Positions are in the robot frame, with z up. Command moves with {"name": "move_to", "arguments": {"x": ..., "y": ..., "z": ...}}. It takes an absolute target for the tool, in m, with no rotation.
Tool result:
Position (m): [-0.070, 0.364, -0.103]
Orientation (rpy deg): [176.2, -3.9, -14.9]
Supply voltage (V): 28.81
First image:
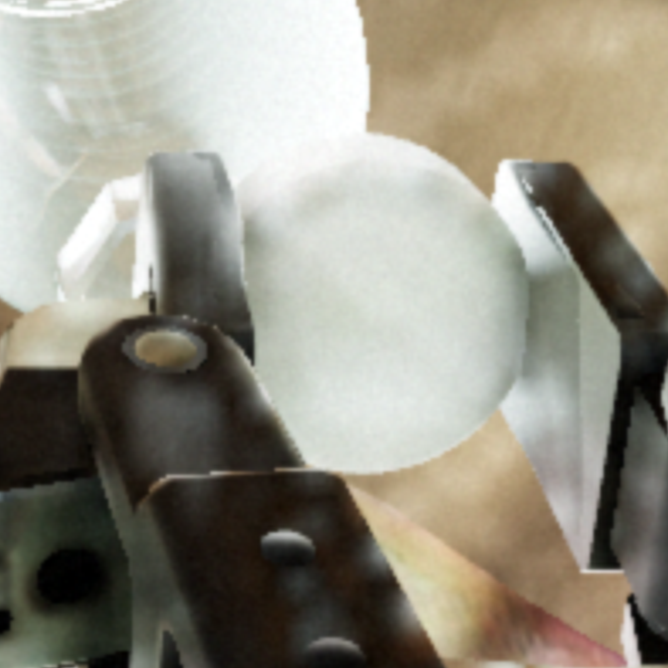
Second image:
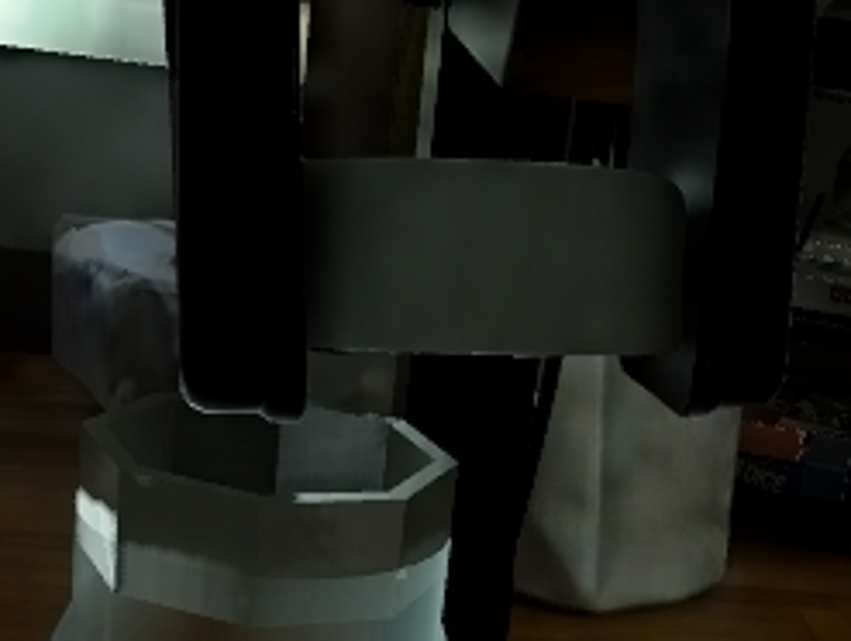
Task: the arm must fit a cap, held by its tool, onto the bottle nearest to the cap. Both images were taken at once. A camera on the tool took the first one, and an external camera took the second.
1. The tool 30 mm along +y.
{"name": "move_to", "arguments": {"x": -0.070, "y": 0.394, "z": -0.103}}
